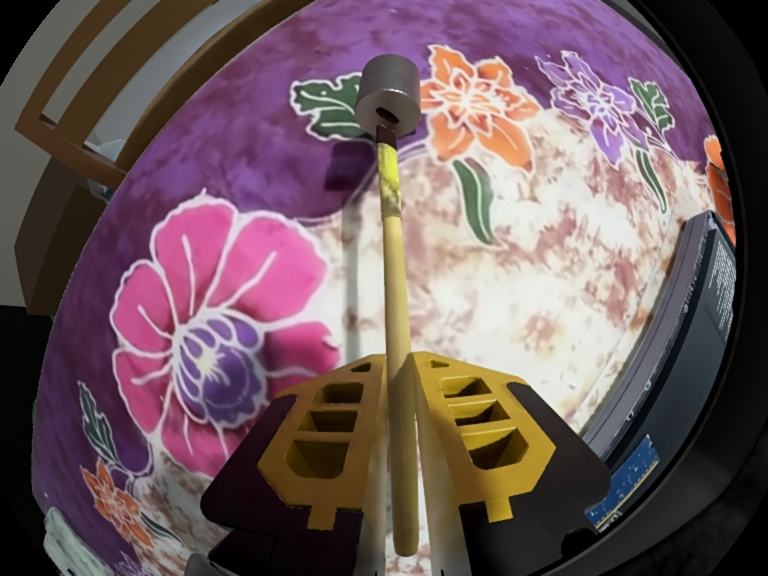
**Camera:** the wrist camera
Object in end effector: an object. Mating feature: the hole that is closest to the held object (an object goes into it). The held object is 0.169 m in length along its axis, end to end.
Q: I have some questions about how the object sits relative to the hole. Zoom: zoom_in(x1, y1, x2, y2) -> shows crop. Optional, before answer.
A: zoom_in(310, 80, 450, 220)
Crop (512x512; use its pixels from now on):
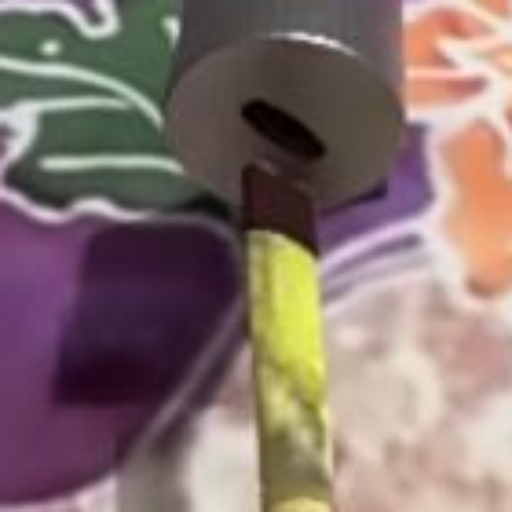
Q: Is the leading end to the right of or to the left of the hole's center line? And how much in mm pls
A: Left, 0.2 mm
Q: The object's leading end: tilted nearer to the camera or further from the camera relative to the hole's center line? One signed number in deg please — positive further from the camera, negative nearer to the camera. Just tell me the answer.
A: -8
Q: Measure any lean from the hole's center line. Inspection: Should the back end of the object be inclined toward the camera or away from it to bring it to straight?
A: The back end should be inclined 8° toward the camera.
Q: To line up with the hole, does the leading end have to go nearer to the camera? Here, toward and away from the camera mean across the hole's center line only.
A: Yes
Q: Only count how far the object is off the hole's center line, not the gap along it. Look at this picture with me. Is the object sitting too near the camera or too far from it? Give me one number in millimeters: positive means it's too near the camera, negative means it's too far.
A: -6.0 mm
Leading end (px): (277, 178)
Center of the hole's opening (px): (283, 130)
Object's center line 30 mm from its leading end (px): (291, 410)
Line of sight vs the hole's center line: 40°
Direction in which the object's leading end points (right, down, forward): [-0.05, -0.99, 0.16]
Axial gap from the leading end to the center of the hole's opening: 1.6 mm
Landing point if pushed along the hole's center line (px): (277, 169)
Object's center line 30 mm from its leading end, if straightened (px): (259, 388)
